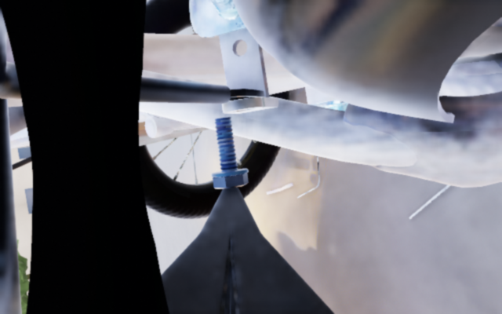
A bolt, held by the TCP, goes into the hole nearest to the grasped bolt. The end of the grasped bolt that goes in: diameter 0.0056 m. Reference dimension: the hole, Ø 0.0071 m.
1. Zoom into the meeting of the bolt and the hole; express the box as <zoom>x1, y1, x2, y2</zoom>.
<zoom>170, 80, 280, 190</zoom>
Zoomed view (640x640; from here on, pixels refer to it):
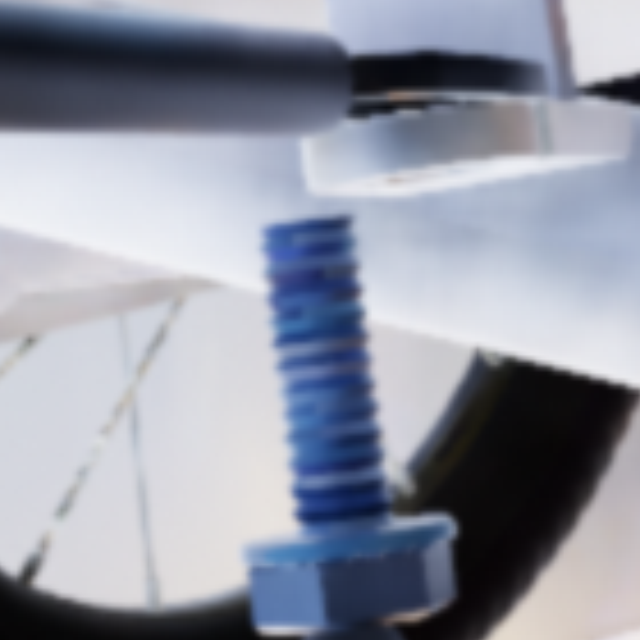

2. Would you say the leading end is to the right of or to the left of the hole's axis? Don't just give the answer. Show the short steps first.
Leading end at [304, 223], hole at [425, 175]
Gap along the axis ≈ 1.0 mm
Pushed straight in, it lands at [302, 204]
Its miss has a component of 125.5 px to the left
Scale that way ≈ 18.87 px/mm
Offset = 125.5 / 18.87 = 6.7 mm
Answer: left
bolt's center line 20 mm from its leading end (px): [352, 583]
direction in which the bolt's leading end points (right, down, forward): [-0.13, -0.99, -0.04]
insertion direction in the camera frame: [-0.14, -0.99, -0.03]
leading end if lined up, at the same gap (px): [427, 194]
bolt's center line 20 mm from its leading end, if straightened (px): [355, 583]
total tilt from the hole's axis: 0°
